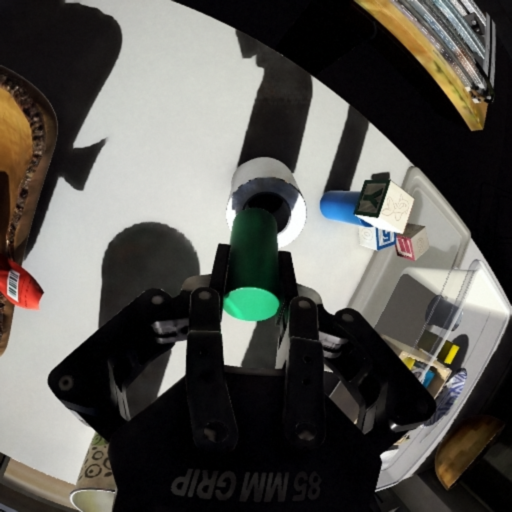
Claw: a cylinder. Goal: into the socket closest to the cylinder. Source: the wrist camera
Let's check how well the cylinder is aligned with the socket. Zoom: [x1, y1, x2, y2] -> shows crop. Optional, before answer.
[170, 190, 340, 360]
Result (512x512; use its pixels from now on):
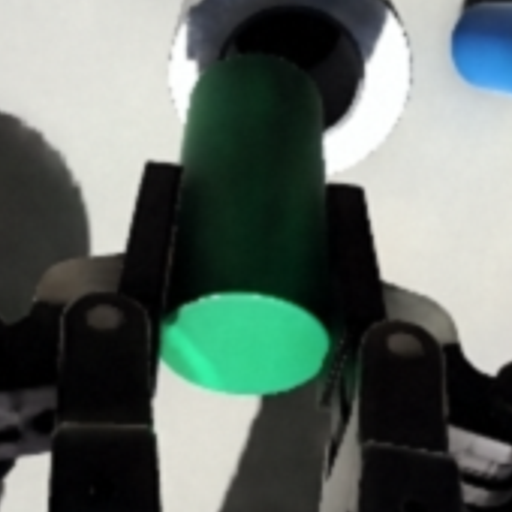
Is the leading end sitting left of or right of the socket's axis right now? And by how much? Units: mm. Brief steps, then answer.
Leading end at [255, 109], socket at [290, 78]
Gap along the axis ≈ 5.7 mm
Pushed straight in, it lands at [255, 97]
Its miss has a component of 36.5 px left
Scale that way ≈ 4.62 px/mm
Offset = 36.5 / 4.62 = 7.9 mm
Answer: 7.9 mm left
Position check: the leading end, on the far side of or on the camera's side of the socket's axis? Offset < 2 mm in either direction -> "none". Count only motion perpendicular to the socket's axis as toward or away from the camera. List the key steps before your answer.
Leading end at [255, 109], socket at [290, 78]
Gap along the axis ≈ 5.7 mm
Pushed straight in, it lands at [255, 97]
Its miss has a component of 17.7 px away from the camera
Scale that way ≈ 4.16 px/mm
Offset = 17.7 / 4.16 = 4.3 mm
Answer: far side
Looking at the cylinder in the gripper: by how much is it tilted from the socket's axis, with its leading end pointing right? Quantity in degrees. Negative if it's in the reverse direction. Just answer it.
3
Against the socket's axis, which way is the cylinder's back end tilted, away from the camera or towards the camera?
away
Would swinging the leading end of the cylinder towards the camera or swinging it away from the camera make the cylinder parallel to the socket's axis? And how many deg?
11 deg away
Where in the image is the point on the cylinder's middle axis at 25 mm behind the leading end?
[250, 191]
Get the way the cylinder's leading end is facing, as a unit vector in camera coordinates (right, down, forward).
[0.03, -0.70, 0.71]
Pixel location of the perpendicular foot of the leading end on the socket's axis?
[291, 89]
